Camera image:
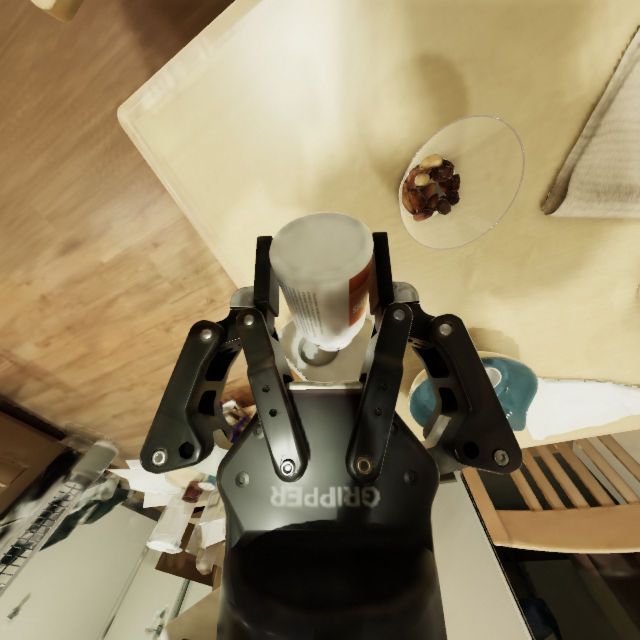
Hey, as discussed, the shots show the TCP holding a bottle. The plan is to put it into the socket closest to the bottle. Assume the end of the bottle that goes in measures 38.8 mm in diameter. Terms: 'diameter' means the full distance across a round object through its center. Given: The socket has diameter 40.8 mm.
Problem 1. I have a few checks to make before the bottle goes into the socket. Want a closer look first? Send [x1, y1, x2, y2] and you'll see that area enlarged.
[240, 240, 470, 470]
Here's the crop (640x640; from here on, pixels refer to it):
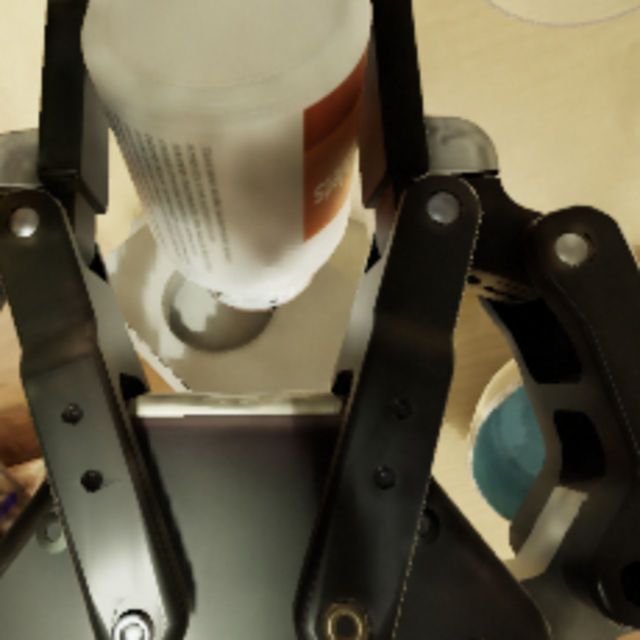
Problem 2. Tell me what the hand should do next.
Shift the bottle 14.1 mm left and 10.0 mm away from the camera. Then push it straight in.
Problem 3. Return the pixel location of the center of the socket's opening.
(218, 297)
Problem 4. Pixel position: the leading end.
(255, 255)
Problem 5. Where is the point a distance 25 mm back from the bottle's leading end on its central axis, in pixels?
(248, 206)
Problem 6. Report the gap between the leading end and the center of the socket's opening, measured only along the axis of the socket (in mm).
39.9
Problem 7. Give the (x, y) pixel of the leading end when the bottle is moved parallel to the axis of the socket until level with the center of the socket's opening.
(263, 315)
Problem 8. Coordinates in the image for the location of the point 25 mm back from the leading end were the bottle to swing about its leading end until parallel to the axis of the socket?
(248, 204)
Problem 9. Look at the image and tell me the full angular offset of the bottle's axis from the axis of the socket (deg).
1
